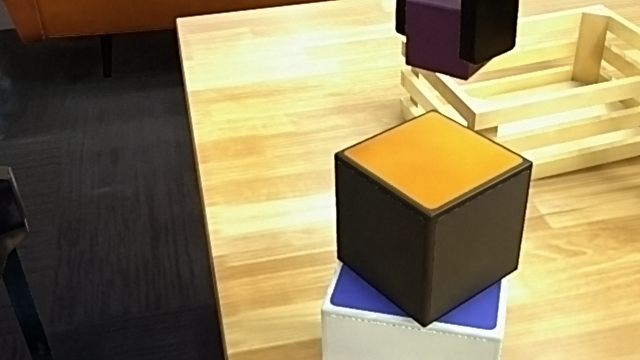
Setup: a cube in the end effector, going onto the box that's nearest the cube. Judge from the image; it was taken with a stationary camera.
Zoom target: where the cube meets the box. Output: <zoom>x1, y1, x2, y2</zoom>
<zoom>290, 0, 640, 350</zoom>
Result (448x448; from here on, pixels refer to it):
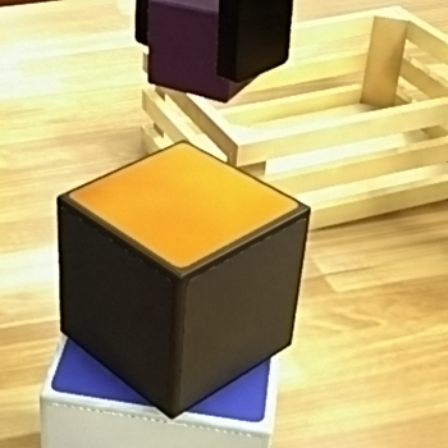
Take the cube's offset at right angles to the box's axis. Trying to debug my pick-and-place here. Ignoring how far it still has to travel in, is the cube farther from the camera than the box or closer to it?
Farther
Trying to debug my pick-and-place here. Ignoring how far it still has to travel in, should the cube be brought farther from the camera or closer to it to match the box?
Closer
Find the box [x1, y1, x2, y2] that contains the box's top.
[54, 136, 313, 277]
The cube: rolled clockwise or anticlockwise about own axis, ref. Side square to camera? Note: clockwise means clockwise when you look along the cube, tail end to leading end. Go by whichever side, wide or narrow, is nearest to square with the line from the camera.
Clockwise
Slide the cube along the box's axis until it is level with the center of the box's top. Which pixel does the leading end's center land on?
(200, 184)
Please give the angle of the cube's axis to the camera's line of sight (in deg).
64°
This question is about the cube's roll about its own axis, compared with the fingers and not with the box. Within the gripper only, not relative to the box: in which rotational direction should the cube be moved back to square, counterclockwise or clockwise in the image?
Clockwise
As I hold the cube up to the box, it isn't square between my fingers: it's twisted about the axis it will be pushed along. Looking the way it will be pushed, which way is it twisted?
Counterclockwise
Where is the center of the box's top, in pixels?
(182, 199)
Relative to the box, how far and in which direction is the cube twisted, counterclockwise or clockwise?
It's twisted 16° counterclockwise.
